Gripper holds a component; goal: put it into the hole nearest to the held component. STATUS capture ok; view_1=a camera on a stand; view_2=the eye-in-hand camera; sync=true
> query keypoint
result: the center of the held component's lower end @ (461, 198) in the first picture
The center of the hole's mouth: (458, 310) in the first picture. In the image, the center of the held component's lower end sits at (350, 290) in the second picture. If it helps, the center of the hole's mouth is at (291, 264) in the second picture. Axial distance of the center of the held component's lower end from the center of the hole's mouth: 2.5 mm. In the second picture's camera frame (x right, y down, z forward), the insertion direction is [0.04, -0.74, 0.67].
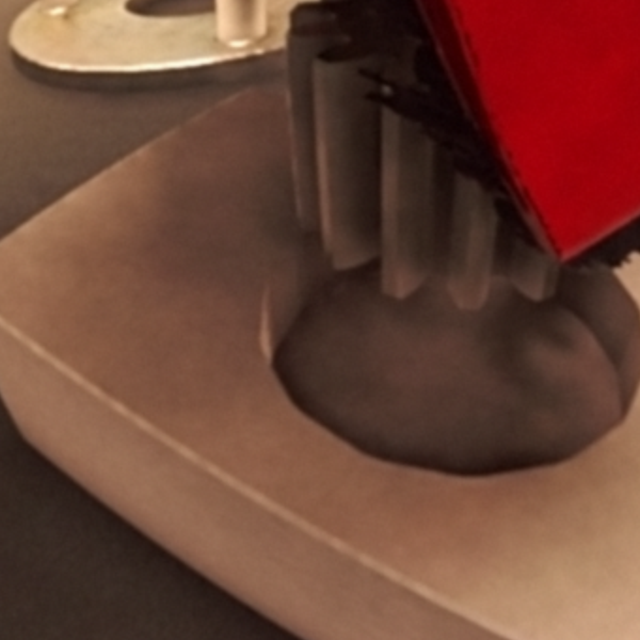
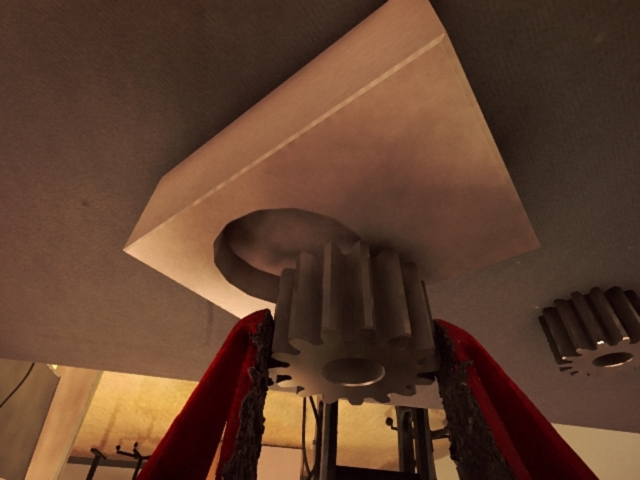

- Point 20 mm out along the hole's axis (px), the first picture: (483, 154)
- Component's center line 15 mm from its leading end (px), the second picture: (351, 335)
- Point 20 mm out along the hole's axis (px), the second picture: (284, 329)
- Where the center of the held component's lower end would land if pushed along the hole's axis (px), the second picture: (350, 283)
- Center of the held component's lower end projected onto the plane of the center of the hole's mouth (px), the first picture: (459, 213)

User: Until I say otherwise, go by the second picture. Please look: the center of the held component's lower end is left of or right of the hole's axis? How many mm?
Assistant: 17.2 mm right

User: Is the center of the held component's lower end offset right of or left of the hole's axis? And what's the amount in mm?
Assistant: 17.2 mm right

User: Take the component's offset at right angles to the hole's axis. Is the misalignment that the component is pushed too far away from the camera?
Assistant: Yes

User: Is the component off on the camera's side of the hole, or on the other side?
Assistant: the other side

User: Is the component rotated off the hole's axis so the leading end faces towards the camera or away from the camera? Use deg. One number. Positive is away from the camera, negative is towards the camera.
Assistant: 3
